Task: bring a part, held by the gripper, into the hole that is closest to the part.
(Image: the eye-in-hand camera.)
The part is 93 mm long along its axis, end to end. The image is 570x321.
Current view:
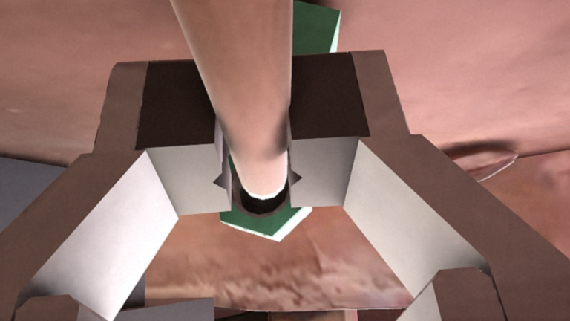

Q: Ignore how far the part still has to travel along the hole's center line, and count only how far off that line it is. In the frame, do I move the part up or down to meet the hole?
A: up
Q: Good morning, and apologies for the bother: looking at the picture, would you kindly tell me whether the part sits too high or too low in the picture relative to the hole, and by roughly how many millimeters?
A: Too low, by 1.2 mm
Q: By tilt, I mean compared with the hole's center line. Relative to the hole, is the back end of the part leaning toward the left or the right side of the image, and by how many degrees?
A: Toward the right side, 5 degrees
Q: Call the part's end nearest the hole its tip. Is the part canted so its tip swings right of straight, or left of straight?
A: Left
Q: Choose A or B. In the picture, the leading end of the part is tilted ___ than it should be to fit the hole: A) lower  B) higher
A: B
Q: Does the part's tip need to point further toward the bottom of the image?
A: Yes
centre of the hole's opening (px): (260, 184)
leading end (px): (263, 175)
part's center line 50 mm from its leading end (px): (252, 133)
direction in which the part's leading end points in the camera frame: [-0.02, 0.15, 0.99]
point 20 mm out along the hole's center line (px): (250, 169)
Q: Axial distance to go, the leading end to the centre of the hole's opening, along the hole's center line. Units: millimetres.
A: Unclear when looking along the axis: roughly 15 to 29 mm. A look from the side would help.
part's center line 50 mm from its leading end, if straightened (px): (222, 103)
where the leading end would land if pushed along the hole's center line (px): (270, 187)
